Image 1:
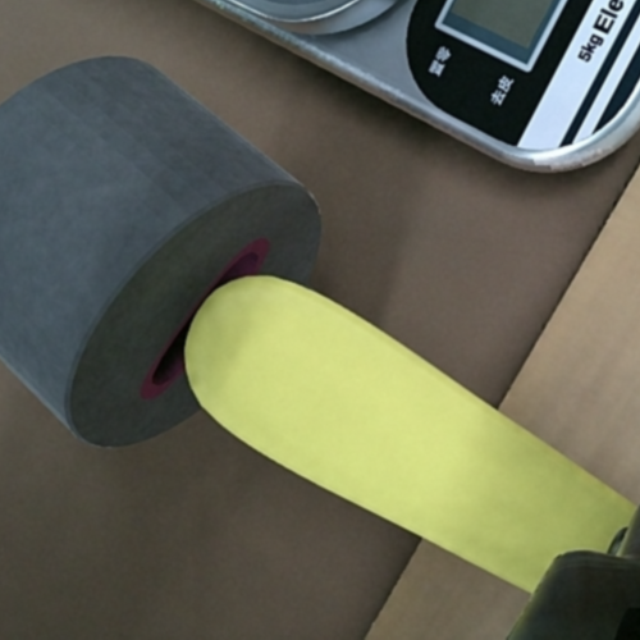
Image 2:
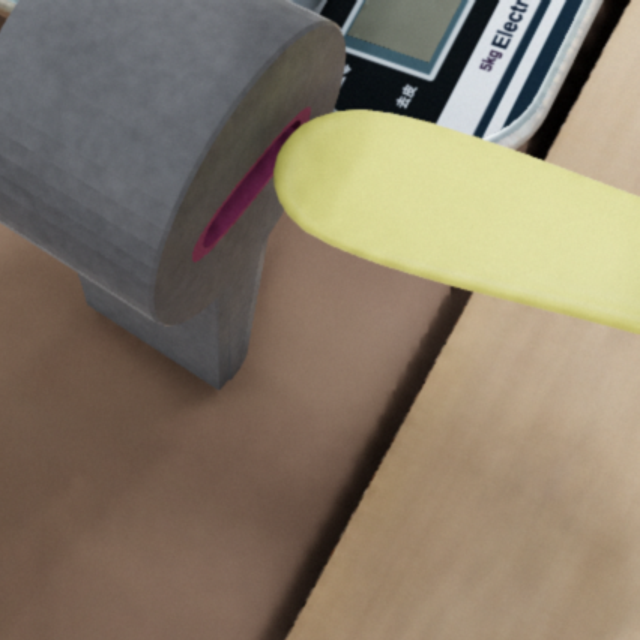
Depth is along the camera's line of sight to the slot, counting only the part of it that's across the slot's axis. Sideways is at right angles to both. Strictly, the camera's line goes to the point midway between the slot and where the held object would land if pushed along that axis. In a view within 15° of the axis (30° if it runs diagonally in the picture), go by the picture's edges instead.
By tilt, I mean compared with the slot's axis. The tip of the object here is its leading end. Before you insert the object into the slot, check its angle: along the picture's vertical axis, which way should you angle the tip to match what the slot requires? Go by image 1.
Up
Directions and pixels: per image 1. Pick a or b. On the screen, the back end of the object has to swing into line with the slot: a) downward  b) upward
a
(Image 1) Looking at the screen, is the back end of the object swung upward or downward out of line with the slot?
upward
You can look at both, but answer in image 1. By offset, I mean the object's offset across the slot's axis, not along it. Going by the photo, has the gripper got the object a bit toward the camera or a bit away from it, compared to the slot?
A bit toward the camera, 8.9 mm.
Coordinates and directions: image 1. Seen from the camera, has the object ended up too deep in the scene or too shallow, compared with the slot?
Too shallow
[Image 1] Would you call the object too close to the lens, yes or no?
Yes
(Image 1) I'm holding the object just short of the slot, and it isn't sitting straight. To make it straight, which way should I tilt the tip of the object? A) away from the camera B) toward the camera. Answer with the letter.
B
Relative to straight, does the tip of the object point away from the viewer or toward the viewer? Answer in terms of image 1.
away
